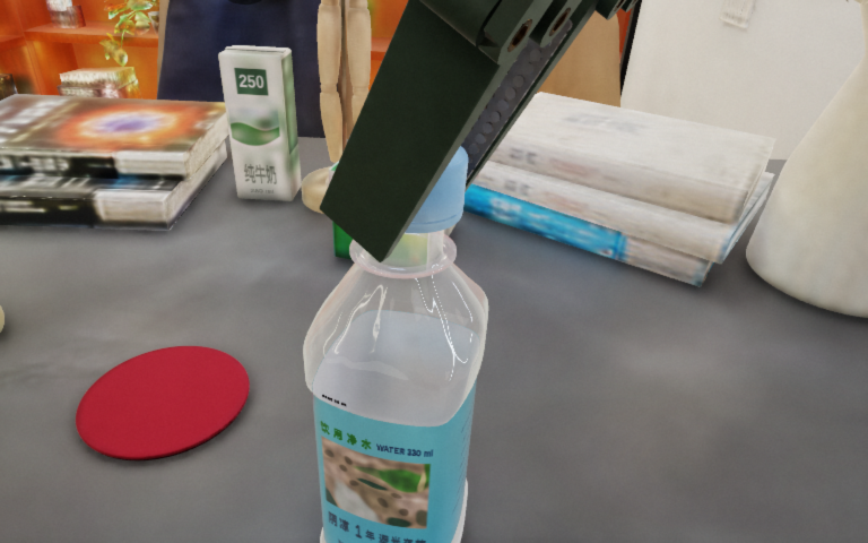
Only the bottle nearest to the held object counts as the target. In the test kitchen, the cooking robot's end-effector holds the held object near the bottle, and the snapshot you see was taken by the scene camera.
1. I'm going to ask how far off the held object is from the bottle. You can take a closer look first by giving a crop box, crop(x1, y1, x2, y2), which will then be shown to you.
crop(290, 110, 520, 340)
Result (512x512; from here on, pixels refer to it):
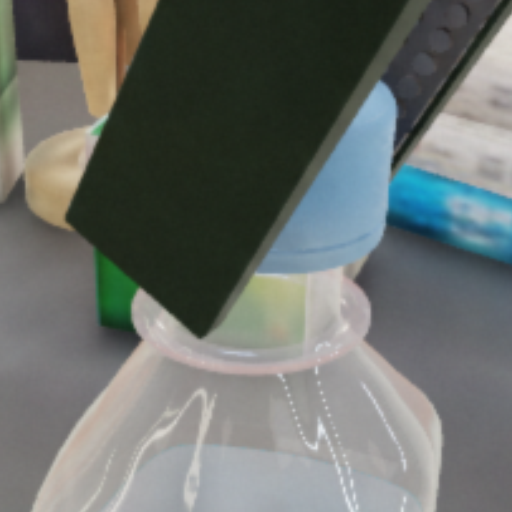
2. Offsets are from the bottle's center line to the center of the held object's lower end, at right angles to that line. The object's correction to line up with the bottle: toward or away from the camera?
Away
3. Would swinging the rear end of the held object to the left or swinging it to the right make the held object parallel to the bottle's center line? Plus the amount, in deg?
Left, 2.3 degrees
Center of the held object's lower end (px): [267, 219]
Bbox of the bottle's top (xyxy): [131, 250, 371, 366]
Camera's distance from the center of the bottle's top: 18.4 cm
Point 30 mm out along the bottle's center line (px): [256, 101]
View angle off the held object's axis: 63.5 degrees
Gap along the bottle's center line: 13.9 mm
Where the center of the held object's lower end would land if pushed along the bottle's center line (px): [265, 309]
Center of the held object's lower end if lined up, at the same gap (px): [254, 214]
